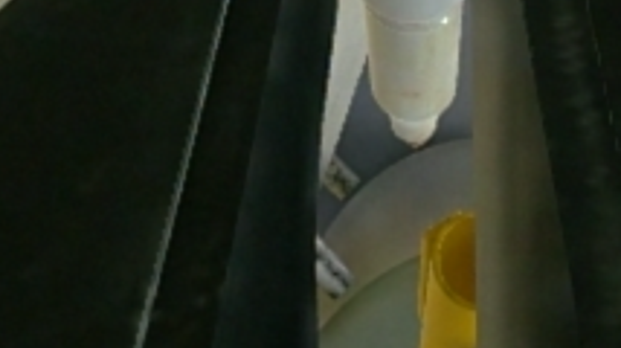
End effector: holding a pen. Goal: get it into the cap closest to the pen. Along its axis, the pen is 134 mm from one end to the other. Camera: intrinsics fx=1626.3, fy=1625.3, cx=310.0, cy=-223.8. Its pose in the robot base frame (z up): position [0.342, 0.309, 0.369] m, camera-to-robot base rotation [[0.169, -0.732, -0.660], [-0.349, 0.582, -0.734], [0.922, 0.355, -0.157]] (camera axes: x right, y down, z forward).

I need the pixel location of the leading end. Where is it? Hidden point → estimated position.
(413, 141)

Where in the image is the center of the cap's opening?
(483, 260)

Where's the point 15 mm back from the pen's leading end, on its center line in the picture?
(413, 73)

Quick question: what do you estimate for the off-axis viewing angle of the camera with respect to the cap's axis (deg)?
18

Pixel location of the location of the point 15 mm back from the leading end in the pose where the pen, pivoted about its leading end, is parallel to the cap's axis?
(415, 79)

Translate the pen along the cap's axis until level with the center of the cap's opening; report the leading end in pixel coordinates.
(412, 194)

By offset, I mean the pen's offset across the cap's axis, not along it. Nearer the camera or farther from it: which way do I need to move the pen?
Nearer the camera.

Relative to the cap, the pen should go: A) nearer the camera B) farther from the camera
A

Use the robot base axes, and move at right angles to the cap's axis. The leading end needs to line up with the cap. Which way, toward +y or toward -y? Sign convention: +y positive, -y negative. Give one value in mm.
4.0

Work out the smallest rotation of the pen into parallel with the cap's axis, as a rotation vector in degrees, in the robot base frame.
[1, -1, 2]

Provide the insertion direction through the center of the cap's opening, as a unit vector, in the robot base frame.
[-0.95, -0.29, 0.11]

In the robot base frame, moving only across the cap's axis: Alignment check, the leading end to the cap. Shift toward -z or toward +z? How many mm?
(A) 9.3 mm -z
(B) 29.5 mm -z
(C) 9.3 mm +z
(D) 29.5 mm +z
C

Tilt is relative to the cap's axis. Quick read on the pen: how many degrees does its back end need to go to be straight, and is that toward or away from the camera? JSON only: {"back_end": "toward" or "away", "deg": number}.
{"back_end": "toward", "deg": 2}

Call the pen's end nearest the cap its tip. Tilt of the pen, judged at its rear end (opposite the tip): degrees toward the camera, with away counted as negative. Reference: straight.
-2°

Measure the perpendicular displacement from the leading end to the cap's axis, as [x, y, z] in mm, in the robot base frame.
[-0.2, 4.0, 9.3]

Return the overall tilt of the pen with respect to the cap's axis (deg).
2
